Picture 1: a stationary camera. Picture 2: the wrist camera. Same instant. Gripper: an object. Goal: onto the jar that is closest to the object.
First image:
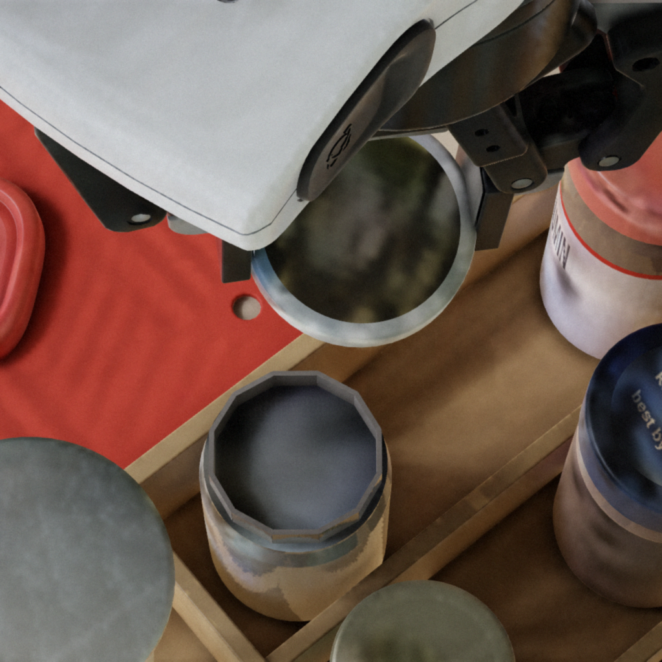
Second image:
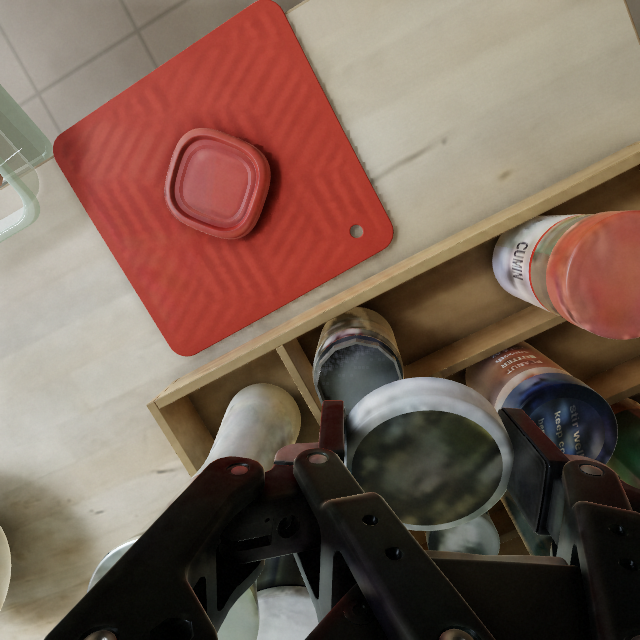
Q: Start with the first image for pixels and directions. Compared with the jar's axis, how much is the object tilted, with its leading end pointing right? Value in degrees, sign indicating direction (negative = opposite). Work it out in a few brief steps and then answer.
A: Leading end at (357, 232)
10 mm back along its center line: (359, 224)
If it were straight, that would be at (357, 214)
The difference has a component of 1.9 px right
At about 4.31 px/mm, that's 1.9 / 4.31 = 0.4 mm
Its back end leans asin(0.4 / 10) = 2° that way, so its leading end points left
Answer: -2
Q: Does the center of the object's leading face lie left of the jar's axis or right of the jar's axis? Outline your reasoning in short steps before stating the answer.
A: Leading end at (357, 232), jar at (294, 451)
Gap along the axis ≈ 102.8 mm
Pushed straight on, it lands at (353, 388)
Its miss has a component of 59.8 px right
Scale that way ≈ 3.64 px/mm
Offset = 59.8 / 3.64 = 16.4 mm
Answer: right
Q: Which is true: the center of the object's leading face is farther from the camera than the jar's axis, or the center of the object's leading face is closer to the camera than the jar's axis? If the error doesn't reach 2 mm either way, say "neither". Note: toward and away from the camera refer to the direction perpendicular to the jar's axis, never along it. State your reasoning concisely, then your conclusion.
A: The first image: leading end at (357, 232), jar at (294, 451)
The second image: leading end at (420, 445), jar at (358, 384)
Let g be the gap along the axis, d the offset away from the first image's camera, and s the offset to the right in the first image
s ≈ 16.4 mm
In the first image it looks 50.8 mm out along the axis: 0.33 g + 0.94 d - 0.04 s = 50.8
In the second image it looks 20.6 mm out along the axis: 0.33 g - 0.92 d + 0.21 s = 20.6
Solving: g = 103.4 mm, d = 18.4 mm
Answer: farther
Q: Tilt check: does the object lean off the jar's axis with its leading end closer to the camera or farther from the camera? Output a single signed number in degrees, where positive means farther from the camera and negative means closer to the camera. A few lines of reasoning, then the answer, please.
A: Leading end at (357, 232)
10 mm back along its center line: (359, 224)
If it were straight, that would be at (357, 214)
The difference has a component of 9.4 px closer to the camera
At about 3.91 px/mm, that's 9.4 / 3.91 = 2.4 mm
Its back end leans asin(2.4 / 10) = 14° that way, so its leading end points farther from the camera
Answer: 14
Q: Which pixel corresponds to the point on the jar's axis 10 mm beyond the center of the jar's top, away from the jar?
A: (294, 439)
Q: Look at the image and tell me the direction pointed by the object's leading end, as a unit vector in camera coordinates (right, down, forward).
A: [-0.05, 0.15, 0.99]
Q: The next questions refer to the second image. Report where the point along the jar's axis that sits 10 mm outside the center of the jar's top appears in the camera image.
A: (358, 390)
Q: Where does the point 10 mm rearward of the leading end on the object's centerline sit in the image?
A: (424, 467)
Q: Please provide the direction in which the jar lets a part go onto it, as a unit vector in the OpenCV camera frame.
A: [0.07, -0.20, 0.98]
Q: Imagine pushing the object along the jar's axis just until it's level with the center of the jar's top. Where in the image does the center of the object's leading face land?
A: (394, 358)
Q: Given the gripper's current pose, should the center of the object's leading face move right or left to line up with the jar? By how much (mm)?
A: 21.7 mm left
